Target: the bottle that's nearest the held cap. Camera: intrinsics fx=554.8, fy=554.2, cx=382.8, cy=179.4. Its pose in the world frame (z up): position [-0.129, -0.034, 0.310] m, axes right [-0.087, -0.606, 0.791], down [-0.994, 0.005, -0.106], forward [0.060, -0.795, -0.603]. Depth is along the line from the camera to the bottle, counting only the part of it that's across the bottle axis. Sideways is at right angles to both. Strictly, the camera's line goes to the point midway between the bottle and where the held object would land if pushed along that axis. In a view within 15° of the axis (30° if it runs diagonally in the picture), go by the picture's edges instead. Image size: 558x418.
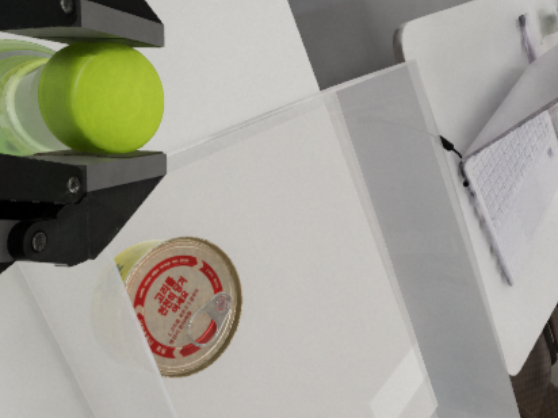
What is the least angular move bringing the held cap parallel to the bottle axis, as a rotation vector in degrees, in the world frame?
[-12, 11, 0]

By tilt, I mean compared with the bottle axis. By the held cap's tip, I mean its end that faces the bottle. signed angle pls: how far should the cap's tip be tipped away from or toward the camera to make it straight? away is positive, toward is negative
+6°

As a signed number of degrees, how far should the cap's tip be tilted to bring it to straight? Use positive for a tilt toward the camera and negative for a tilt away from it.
-6°

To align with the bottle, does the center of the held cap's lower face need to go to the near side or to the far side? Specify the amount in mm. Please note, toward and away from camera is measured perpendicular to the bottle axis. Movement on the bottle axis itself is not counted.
0 mm

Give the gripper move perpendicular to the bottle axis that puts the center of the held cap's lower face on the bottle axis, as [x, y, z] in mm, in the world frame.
[0.5, 0.0, 0.0]

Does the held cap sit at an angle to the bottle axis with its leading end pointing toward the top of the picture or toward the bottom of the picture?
Up

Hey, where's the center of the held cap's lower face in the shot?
[92, 98]

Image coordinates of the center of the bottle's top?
[81, 101]

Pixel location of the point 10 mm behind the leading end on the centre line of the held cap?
[117, 99]

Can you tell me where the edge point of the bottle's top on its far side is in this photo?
[119, 85]

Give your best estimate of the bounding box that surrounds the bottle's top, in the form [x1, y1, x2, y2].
[30, 55, 125, 146]

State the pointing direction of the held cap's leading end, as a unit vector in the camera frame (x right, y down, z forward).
[-0.90, -0.08, 0.43]

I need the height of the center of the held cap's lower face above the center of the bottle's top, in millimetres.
6

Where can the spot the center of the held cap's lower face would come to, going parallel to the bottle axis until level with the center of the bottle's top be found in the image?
[81, 102]
